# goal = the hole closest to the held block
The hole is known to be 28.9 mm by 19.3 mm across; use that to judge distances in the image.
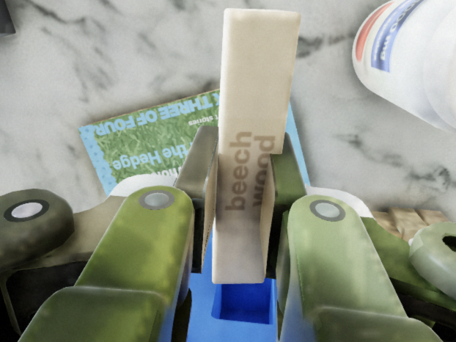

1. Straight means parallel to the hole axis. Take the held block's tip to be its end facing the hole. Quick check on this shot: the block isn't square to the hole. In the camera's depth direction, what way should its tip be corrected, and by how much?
Toward the camera, 4.6°
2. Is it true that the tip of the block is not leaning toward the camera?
Yes
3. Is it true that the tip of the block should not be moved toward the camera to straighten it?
No
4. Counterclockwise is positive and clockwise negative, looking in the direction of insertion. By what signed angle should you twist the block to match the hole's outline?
-8.6°
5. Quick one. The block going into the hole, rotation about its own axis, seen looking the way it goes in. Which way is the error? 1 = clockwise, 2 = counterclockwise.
2
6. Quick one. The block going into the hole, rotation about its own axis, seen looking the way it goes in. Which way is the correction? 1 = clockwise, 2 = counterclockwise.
1
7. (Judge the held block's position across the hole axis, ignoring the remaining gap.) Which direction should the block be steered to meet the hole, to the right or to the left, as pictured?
It should be steered to the right.
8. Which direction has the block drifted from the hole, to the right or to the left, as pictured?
It has drifted to the left.
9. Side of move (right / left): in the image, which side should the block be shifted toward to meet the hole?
Right
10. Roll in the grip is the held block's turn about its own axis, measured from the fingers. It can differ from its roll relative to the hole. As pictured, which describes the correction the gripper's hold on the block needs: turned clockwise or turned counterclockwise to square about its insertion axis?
It needs to be turned clockwise.
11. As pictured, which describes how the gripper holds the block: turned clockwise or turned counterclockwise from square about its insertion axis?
It's held turned counterclockwise from square.
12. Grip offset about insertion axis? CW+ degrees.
-5.7°
